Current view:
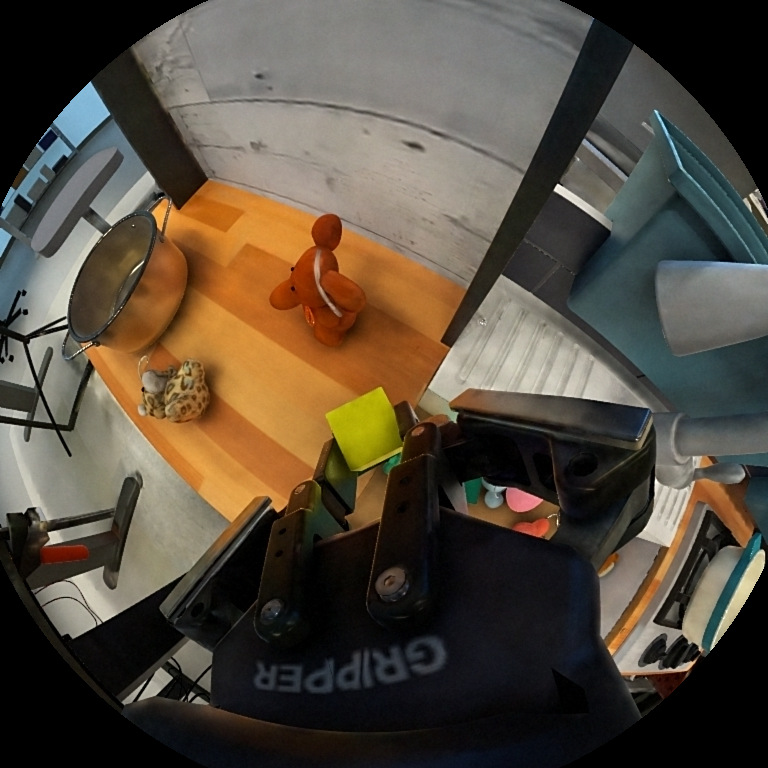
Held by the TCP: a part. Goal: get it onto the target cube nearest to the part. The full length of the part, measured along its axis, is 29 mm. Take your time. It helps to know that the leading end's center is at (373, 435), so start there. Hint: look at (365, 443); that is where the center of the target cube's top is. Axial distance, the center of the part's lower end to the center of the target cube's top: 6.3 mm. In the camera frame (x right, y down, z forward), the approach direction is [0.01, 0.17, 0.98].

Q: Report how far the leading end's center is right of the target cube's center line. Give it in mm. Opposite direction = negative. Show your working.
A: Leading end at (373, 435), target cube at (365, 443)
Gap along the axis ≈ 6.3 mm
Pushed straight on, it lands at (374, 435)
Its miss has a component of 8.1 px right
Scale that way ≈ 1.77 px/mm
Offset = 8.1 / 1.77 = 4.6 mm
So: +4.6

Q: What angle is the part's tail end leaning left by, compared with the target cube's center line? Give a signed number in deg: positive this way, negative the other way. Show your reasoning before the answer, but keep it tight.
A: Leading end at (373, 435)
20 mm back along its center line: (368, 430)
If it were straight, that would be at (371, 436)
The difference has a component of 2.6 px left
At about 2.1 px/mm, that's 2.6 / 2.1 = 1.2 mm
Its tail end leans asin(1.2 / 20) = 3° that way, so its leading end points right
So: +3

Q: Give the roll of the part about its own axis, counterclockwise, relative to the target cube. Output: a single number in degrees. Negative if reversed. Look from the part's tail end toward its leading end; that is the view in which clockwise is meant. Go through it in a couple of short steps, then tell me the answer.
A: Across its leading end, its midline runs from (349, 447) to (397, 423)
Matched to the target cube, that would run from (350, 449) to (396, 422)
So it's rolled about 4° clockwise
So: -4

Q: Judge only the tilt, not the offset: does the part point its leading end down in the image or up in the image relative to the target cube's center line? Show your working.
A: Leading end at (373, 435)
20 mm back along its center line: (368, 430)
If it were straight, that would be at (371, 436)
The difference has a component of 5.1 px up in the image
At about 2.1 px/mm, that's 5.1 / 2.1 = 2.4 mm
Its tail end leans asin(2.4 / 20) = 7° that way, so its leading end points down in the image
So: Down

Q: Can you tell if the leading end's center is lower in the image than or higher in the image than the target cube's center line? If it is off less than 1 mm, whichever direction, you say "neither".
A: Higher

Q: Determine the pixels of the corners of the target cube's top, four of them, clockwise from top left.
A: (331, 433), (375, 408), (401, 452), (356, 478)

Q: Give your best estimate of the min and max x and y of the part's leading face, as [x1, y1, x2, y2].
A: [338, 401, 409, 471]

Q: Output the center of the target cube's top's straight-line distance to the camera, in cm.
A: 16.5 cm
